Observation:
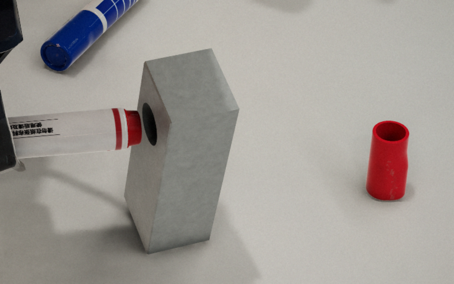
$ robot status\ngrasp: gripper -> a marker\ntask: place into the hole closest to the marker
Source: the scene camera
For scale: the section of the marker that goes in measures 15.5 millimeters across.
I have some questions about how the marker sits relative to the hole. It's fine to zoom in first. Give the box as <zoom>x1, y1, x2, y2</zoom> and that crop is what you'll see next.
<zoom>10, 40, 190, 220</zoom>
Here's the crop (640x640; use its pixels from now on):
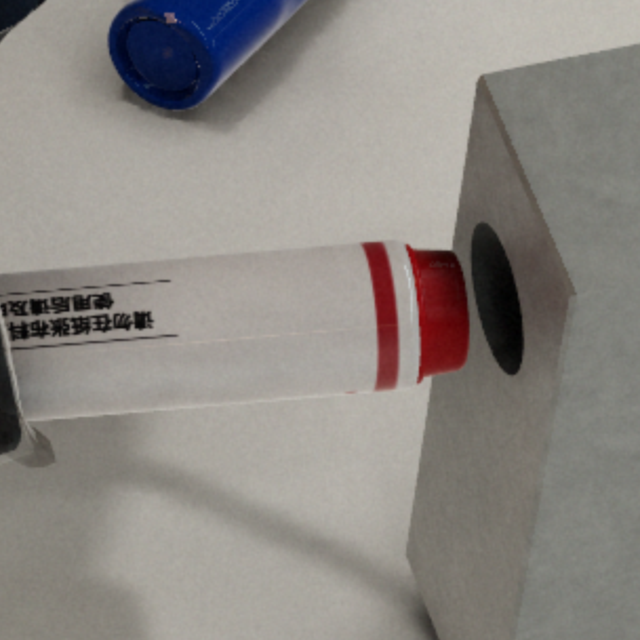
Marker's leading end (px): (460, 307)
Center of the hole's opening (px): (496, 298)
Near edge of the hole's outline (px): (518, 294)
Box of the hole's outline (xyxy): [470, 222, 523, 375]
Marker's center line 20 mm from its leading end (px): (267, 323)
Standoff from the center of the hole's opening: 4 mm
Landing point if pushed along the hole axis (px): (497, 299)

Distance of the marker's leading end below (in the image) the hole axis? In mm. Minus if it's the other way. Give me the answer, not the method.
0

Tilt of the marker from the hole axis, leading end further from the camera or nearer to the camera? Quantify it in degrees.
Nearer, 6°

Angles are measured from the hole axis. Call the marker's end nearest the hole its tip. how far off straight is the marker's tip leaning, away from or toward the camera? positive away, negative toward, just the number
-6°
